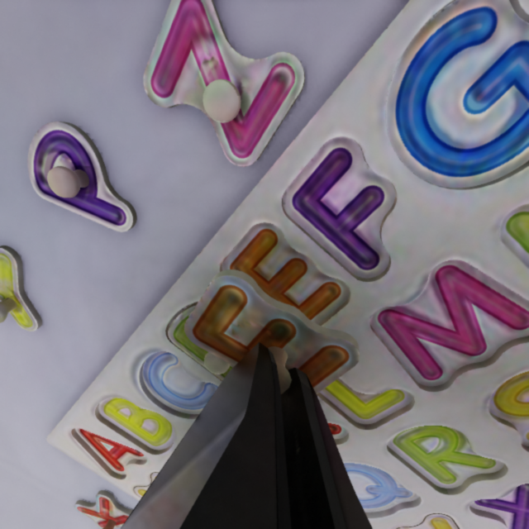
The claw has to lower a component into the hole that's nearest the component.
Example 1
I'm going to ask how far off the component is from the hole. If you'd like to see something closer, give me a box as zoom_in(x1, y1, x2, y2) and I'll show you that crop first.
zoom_in(110, 180, 380, 450)
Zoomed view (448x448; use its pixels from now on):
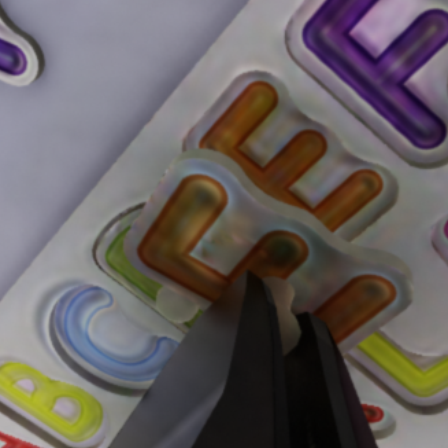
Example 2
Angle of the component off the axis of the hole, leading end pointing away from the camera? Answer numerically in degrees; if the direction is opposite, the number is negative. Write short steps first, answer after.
If it were straight, the component would be seen about 39° from end-on
It's seen about 47° from end-on
Its rear end leans 47 - 39 = 8° further from the camera, so its leading end points nearer to the camera
=> -8
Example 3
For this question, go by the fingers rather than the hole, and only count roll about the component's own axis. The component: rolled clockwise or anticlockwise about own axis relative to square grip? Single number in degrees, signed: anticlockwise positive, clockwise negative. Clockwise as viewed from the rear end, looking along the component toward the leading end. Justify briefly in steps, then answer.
Across its leading end, its midline runs from [150, 194] to [371, 321]
Square in the fingers, that would run from [164, 177] to [353, 332]
So it's rolled about 12° anticlockwise
=> 12
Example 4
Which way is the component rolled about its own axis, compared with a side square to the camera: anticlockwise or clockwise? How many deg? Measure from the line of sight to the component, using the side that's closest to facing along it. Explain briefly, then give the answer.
Across its leading end, its midline runs from [150, 194] to [371, 321]
Square to the camera, that would run from [141, 225] to [393, 295]
So it's rolled about 21° clockwise
=> clockwise, 21°
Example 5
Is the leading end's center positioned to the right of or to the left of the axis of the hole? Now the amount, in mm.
right, 0.1 mm
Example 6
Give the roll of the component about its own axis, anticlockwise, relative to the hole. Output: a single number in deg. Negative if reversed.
7
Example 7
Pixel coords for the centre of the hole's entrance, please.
[287, 172]
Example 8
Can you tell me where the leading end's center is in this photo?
[264, 259]
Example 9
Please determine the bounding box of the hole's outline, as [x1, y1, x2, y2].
[183, 72, 397, 259]
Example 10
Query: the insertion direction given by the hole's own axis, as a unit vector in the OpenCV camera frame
[0.18, -0.42, 0.89]
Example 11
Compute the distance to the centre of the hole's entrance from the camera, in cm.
11.4 cm
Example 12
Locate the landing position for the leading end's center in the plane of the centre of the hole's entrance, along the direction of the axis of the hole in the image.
[287, 173]
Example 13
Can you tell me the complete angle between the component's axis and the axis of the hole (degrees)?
8°
